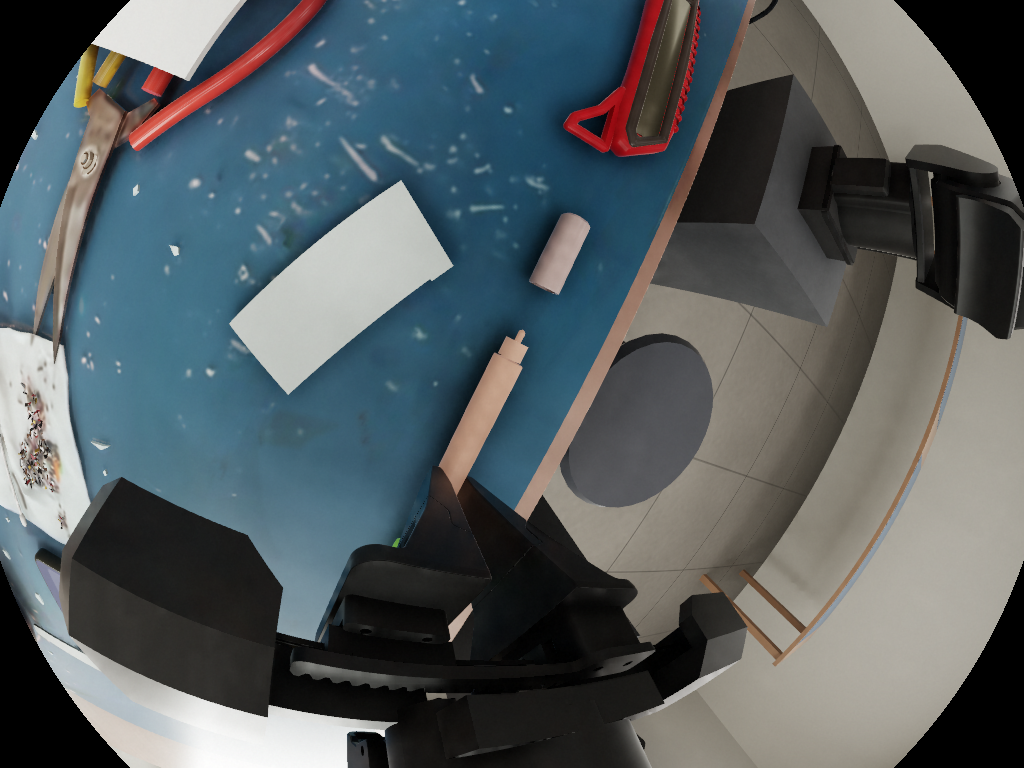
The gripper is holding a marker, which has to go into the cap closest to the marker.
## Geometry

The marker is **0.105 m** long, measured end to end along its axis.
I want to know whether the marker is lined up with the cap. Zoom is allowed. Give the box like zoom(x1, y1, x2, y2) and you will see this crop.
zoom(420, 250, 590, 420)
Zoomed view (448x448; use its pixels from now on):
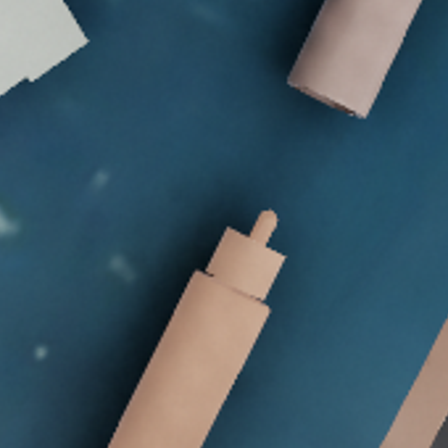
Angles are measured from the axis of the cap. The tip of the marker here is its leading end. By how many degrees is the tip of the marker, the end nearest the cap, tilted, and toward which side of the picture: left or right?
2° to the right
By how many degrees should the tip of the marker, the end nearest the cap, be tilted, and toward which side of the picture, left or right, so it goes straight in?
2° to the left
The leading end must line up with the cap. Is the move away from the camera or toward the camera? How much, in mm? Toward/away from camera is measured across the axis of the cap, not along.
Unclear from this view: somewhere between 12.0 mm toward and 7.0 mm away. I'd look again from closer, or from another side.
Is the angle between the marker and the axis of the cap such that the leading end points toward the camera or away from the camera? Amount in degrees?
Away, 4°
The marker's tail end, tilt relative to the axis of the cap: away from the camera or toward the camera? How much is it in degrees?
Toward, 4°
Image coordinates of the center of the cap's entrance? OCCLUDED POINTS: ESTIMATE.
(325, 99)
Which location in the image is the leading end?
(272, 211)
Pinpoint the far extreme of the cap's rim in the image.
(324, 102)
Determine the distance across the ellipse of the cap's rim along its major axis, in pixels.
70 px
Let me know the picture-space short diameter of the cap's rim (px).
6 px
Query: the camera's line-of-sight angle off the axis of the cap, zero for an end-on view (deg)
85°
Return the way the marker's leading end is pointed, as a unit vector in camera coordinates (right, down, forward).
[0.45, -0.89, -0.11]
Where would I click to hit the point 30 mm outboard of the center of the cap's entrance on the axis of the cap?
(233, 293)
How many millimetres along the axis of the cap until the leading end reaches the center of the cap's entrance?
17.2 mm
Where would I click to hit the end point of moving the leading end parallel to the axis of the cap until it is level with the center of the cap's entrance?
(325, 100)
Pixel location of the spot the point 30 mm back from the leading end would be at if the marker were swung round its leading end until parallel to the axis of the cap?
(182, 401)
